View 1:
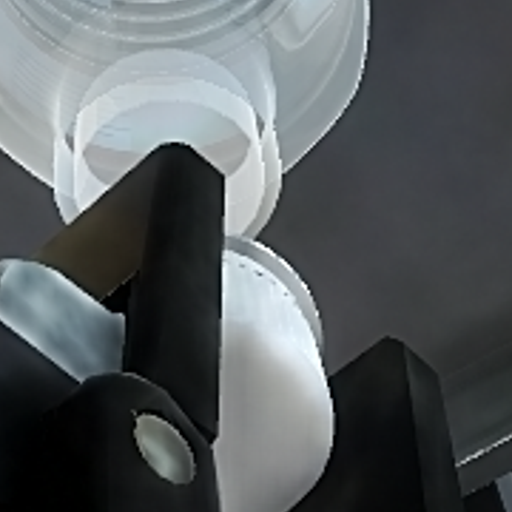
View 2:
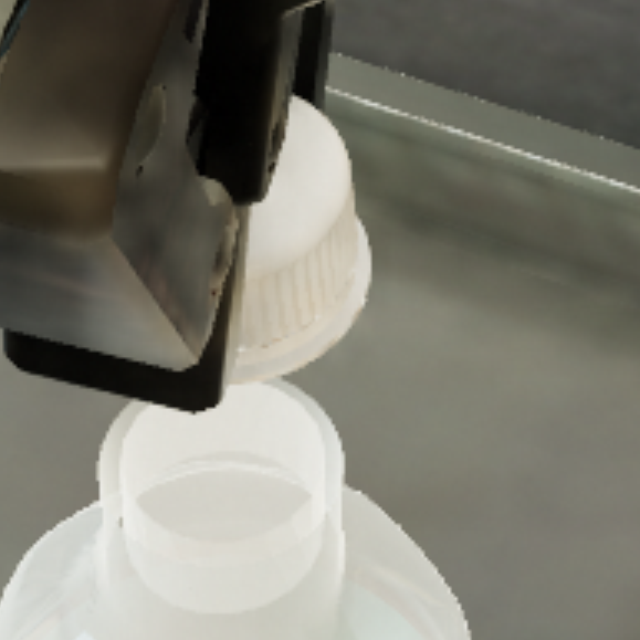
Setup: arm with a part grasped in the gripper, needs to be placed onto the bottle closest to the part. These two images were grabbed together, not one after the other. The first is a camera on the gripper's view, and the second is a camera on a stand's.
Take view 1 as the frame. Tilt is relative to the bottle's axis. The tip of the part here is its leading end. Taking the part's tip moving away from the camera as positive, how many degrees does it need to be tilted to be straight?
-6°
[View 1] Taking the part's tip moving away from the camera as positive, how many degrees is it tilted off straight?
6°
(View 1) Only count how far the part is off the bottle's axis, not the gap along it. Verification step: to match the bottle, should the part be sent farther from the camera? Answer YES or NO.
NO
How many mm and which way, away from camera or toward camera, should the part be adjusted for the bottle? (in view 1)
2.2 mm toward the camera.
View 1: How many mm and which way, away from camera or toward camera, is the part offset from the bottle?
2.2 mm away from the camera.
